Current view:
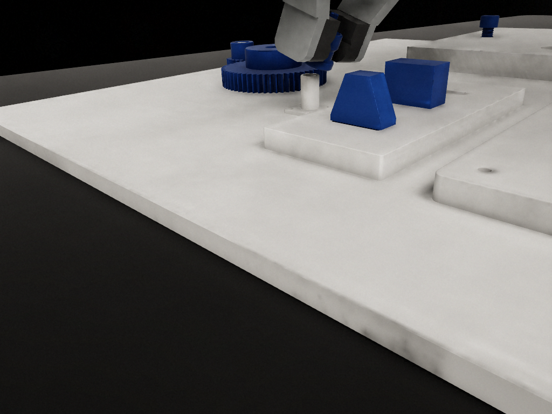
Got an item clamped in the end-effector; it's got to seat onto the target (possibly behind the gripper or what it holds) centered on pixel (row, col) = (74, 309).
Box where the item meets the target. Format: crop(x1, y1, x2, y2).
crop(260, 10, 360, 110)
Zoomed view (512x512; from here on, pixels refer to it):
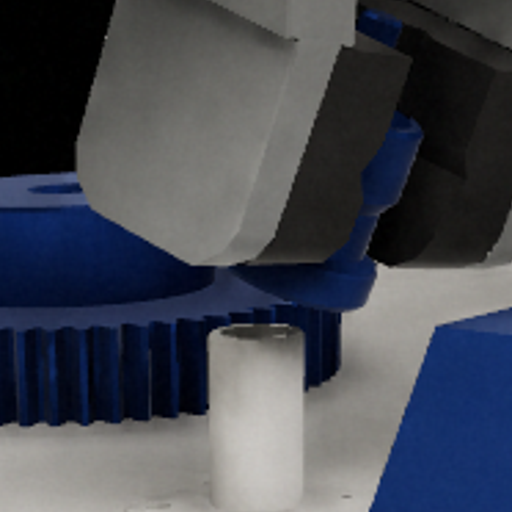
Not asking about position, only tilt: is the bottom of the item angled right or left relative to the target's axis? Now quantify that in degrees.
20° left
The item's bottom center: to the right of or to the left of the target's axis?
right
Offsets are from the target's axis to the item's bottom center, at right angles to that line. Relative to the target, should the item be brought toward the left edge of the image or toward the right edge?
It should be brought toward the left edge.
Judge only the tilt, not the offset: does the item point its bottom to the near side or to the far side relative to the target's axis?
far side
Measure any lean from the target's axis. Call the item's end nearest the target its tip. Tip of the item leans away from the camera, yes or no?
Yes
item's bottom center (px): (288, 278)
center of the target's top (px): (255, 331)
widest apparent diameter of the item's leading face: 163 px
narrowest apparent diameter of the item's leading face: 43 px
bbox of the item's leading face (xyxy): [211, 244, 365, 314]
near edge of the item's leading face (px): (285, 301)
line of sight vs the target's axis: 80°
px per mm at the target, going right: 11.6
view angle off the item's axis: 75°
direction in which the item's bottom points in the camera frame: [-0.30, 0.79, 0.54]
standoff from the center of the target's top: 4.9 mm
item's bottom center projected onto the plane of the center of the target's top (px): (288, 339)
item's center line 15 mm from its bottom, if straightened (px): (288, 85)
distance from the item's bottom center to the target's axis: 5.2 mm
